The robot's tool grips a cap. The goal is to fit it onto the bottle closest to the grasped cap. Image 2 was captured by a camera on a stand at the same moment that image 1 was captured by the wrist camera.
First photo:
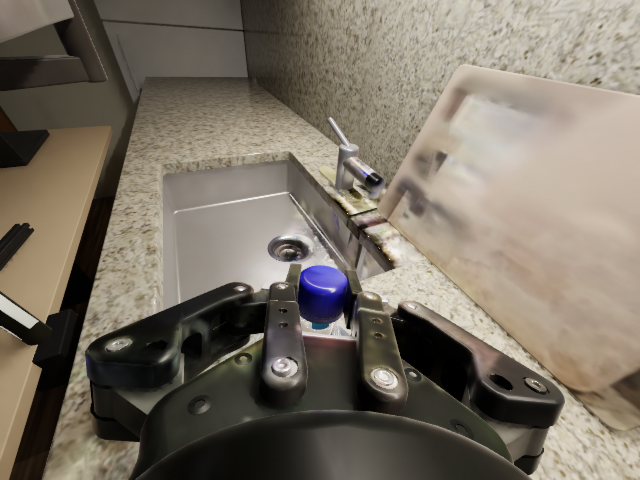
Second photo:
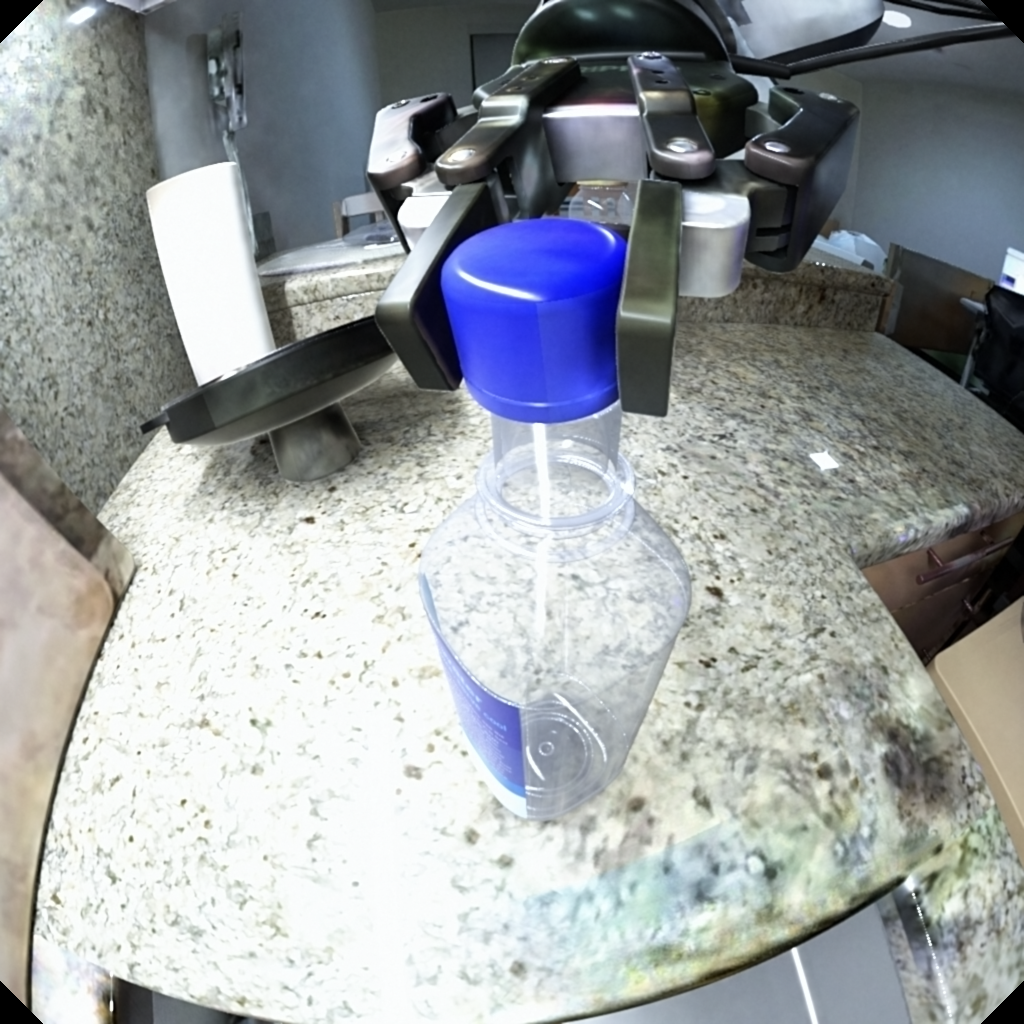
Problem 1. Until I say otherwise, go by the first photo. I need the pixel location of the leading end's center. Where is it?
(320, 306)

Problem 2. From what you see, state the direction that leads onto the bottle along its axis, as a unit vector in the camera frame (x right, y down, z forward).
[-0.07, 0.75, 0.66]

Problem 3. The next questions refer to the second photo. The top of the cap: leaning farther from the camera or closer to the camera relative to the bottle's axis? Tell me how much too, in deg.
closer, 15°

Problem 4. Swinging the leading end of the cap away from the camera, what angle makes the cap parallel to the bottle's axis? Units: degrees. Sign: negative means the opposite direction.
-15

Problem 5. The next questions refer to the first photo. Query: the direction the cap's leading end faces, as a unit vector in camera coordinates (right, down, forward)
[-0.09, 0.90, 0.43]

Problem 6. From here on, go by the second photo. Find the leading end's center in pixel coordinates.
(549, 364)

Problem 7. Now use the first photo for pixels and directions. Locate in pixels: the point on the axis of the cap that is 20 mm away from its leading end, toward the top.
(322, 280)

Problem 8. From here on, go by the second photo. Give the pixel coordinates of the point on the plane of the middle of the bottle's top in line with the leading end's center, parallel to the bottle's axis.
(549, 394)

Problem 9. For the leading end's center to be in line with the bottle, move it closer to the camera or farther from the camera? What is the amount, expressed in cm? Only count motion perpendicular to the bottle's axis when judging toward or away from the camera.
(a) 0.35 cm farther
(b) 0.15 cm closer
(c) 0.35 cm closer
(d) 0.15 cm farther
d

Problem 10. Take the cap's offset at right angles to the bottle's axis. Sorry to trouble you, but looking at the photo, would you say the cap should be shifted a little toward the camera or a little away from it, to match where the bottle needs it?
away

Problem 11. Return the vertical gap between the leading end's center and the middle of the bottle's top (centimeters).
0.60 cm

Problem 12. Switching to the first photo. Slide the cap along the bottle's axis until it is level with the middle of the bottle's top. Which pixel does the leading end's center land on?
(319, 311)

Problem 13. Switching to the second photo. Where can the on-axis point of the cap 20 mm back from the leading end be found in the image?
(538, 265)

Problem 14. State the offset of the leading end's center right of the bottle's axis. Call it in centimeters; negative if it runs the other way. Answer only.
-0.12

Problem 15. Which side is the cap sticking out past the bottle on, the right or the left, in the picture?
left

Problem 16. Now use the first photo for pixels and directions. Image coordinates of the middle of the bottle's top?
(318, 314)

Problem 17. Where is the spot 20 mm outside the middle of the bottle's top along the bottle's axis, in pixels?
(320, 295)

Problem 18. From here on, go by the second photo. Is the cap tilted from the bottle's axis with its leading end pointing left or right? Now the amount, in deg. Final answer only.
right, 4°

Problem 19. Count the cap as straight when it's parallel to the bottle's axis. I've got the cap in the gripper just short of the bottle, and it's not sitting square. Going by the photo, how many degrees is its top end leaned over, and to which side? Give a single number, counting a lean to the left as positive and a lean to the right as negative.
4°

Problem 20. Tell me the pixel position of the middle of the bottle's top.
(556, 391)

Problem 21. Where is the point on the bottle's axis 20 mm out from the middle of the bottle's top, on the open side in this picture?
(556, 287)
